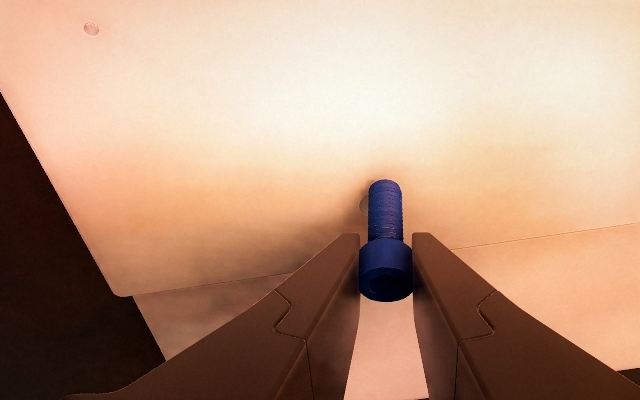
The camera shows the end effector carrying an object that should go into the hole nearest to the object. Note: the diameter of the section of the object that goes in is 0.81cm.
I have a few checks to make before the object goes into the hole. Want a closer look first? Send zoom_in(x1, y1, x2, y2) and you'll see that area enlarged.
zoom_in(300, 120, 470, 290)
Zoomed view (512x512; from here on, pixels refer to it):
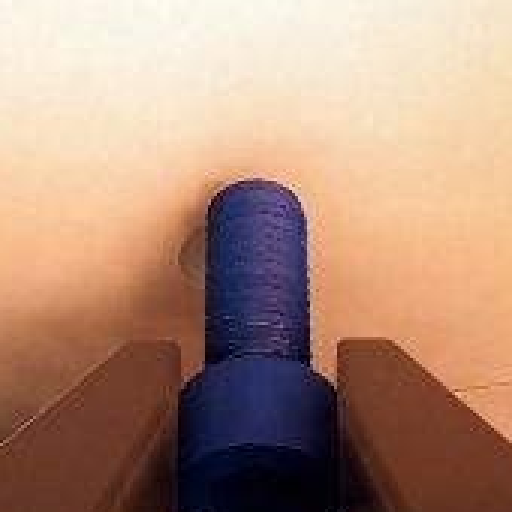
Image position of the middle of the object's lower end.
[256, 214]
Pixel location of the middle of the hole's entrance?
[232, 255]
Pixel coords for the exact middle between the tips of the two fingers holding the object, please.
[270, 376]
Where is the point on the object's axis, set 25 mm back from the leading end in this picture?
[258, 459]
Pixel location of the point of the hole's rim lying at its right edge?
[284, 242]
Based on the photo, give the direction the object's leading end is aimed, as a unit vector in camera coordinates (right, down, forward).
[0.07, -0.71, 0.70]
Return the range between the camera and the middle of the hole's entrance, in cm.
15.9 cm
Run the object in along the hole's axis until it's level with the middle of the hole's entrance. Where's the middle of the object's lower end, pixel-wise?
[250, 192]
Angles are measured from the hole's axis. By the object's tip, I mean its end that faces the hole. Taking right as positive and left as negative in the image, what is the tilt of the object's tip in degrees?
9.6°
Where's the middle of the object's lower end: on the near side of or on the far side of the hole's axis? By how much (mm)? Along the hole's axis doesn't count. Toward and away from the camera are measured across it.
near side, 6.7 mm
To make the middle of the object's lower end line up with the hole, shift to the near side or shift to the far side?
far side
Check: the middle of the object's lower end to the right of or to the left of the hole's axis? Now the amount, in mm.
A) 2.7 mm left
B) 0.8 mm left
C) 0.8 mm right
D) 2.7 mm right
D
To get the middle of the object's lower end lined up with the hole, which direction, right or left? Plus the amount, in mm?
left, 2.7 mm
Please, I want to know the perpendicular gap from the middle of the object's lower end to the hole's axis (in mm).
7.2 mm
